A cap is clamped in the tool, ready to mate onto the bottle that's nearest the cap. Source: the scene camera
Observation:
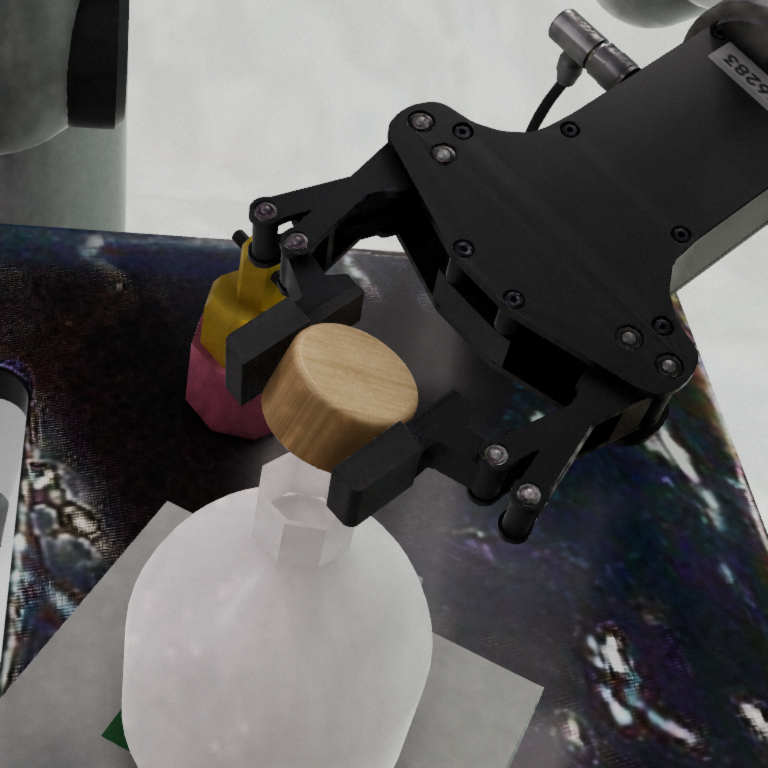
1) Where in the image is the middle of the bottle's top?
(309, 488)
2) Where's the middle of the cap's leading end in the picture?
(323, 423)
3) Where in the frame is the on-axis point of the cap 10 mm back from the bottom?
(344, 392)
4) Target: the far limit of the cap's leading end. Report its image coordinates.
(330, 380)
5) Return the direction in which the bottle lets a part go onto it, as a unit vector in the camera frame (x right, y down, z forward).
[-0.17, 0.71, 0.68]
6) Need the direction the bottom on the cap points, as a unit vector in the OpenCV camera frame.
[-0.46, 0.68, 0.58]
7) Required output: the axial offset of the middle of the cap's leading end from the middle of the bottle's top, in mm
21.2
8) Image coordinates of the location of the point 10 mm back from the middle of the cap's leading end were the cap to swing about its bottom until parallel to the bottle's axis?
(330, 390)
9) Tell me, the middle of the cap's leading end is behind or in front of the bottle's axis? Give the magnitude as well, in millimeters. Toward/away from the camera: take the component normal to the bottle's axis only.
0.2 mm behind
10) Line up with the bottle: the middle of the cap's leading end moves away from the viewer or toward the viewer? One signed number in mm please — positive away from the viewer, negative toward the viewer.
-0.2
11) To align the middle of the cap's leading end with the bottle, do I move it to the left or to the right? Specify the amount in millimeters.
0.1 mm left
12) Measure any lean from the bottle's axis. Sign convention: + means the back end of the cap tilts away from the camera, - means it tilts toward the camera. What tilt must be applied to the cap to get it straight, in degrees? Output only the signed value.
-5
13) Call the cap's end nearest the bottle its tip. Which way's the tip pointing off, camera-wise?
Toward the camera.
